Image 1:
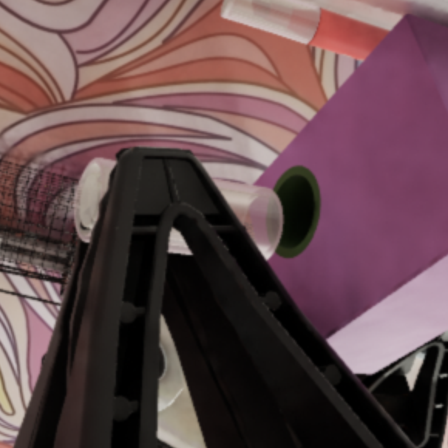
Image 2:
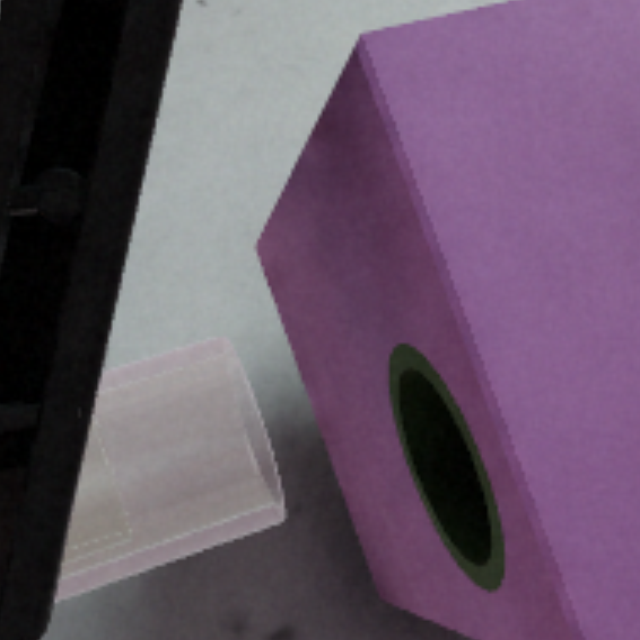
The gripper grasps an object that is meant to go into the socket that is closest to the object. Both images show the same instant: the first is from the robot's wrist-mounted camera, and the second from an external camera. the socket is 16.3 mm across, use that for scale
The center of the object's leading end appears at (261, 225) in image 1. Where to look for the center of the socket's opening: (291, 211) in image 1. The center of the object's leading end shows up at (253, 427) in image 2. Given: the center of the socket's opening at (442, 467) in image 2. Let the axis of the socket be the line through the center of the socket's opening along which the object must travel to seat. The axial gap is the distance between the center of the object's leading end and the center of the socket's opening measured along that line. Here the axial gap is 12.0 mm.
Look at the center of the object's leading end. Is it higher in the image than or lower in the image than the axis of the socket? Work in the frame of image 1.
lower
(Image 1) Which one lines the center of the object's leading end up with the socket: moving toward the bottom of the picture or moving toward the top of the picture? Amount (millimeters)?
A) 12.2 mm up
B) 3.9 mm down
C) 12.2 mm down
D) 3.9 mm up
D
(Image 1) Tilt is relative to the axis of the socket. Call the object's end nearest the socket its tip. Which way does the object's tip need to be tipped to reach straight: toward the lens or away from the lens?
Toward the lens, by 2°.
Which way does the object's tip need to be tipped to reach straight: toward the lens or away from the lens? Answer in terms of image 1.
Toward the lens, by 2°.
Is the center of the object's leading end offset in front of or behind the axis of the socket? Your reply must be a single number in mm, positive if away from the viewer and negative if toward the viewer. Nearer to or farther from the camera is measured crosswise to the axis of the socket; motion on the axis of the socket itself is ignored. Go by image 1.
-8.0
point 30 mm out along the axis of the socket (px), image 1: (167, 189)
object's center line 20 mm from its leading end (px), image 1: (172, 212)
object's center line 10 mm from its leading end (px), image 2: (121, 471)
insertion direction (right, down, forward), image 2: [0.88, -0.30, 0.37]
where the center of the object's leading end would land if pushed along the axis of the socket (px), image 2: (395, 377)
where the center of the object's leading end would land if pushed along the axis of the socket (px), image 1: (310, 233)
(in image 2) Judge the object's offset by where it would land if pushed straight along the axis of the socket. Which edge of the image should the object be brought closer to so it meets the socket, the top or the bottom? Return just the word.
bottom
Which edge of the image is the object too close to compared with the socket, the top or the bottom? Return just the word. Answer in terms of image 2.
top
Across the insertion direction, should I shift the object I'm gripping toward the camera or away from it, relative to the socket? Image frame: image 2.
I should shift it toward the camera.
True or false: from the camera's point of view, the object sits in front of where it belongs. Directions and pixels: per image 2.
False
